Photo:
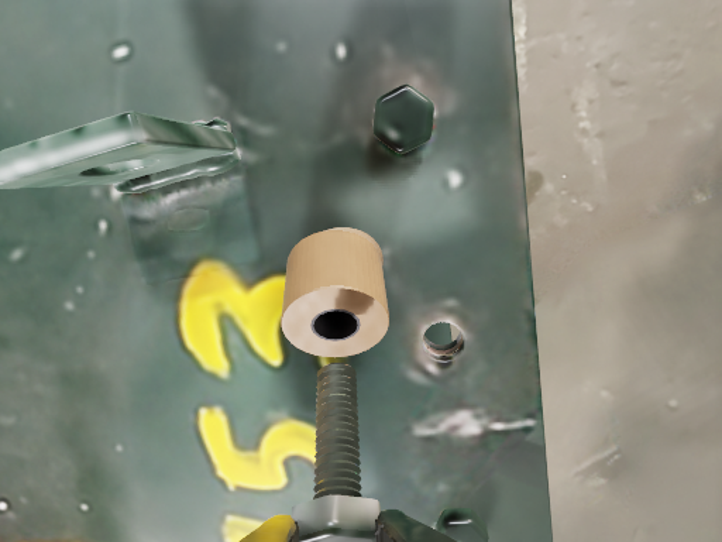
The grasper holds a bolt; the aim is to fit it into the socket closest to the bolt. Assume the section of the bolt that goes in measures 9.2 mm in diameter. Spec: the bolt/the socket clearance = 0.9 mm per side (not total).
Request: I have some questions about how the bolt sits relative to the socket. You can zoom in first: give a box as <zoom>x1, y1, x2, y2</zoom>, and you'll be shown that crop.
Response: <zoom>200, 262, 480, 542</zoom>
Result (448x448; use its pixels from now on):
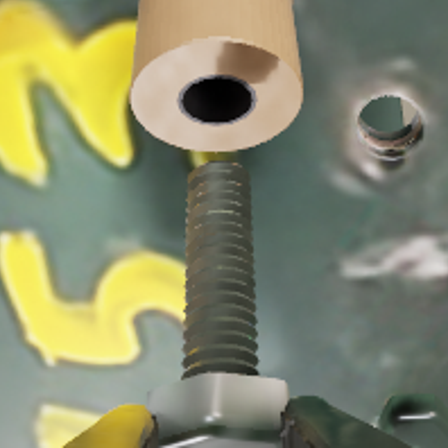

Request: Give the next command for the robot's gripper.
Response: Move the bolt 3 mm closer to the camera. Then guide it straight in.
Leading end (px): [219, 175]
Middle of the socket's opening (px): [217, 101]
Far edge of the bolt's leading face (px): [219, 192]
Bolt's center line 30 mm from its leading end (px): [220, 399]
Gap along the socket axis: 12 mm
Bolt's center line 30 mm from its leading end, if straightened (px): [222, 397]
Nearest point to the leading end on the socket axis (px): [218, 163]
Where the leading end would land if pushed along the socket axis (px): [217, 114]
